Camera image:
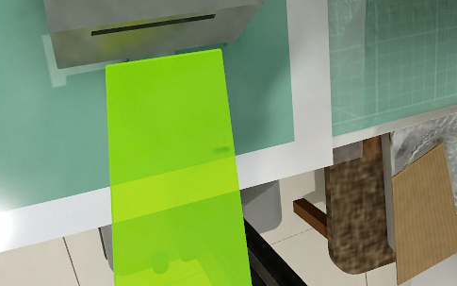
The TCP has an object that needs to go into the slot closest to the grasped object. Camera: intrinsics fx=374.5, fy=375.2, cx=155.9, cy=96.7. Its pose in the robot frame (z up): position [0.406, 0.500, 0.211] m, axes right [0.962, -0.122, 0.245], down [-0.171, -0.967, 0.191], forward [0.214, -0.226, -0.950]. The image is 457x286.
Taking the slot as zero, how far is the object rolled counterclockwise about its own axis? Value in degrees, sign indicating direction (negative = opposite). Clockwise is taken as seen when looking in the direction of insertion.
21
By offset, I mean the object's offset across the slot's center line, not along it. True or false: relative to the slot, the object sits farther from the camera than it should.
True
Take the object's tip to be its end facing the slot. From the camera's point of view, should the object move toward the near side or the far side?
Toward the near side.
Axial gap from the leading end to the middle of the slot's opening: 7.9 mm
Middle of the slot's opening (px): (155, 24)
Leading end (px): (162, 57)
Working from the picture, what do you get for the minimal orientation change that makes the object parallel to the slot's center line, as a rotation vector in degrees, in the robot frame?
[-3, 5, 8]
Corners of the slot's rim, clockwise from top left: (91, 31), (216, 13), (214, 18), (91, 35)
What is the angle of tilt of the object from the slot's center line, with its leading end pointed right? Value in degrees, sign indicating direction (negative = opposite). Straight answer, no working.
10
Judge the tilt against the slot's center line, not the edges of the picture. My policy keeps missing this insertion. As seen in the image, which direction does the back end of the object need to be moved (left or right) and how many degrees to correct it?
Right, 10 degrees
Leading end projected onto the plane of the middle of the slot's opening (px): (157, 41)
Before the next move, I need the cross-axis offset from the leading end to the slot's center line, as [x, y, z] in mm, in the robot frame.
[-3.2, 7.6, 12.9]
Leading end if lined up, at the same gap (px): (160, 42)
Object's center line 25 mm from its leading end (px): (166, 115)
